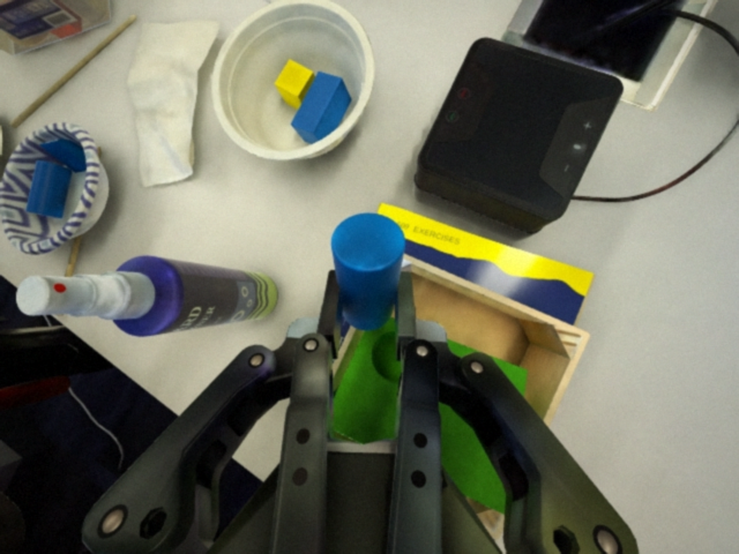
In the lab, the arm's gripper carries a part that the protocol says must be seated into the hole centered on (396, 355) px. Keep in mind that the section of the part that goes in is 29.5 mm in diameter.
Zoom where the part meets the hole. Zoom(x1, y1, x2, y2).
zoom(260, 200, 500, 440)
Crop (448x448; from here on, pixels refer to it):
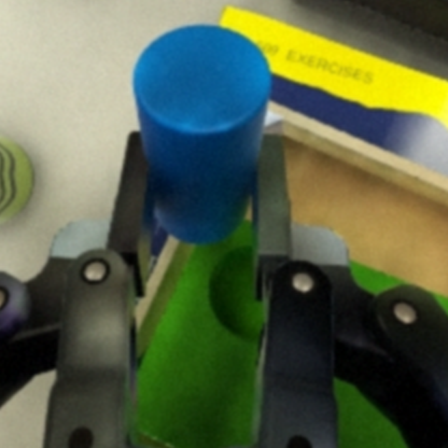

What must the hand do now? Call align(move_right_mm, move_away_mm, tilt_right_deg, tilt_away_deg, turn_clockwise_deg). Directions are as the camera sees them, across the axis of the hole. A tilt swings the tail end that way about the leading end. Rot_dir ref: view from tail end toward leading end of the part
align(19.6, -18.8, 0, -1, 0)
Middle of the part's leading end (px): [201, 200]
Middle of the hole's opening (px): [255, 290]
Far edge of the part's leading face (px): [206, 158]
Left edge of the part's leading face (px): [153, 194]
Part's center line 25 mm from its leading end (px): [201, 157]
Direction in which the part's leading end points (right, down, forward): [-0.01, 0.53, 0.85]
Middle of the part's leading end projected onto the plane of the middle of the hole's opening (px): [201, 228]
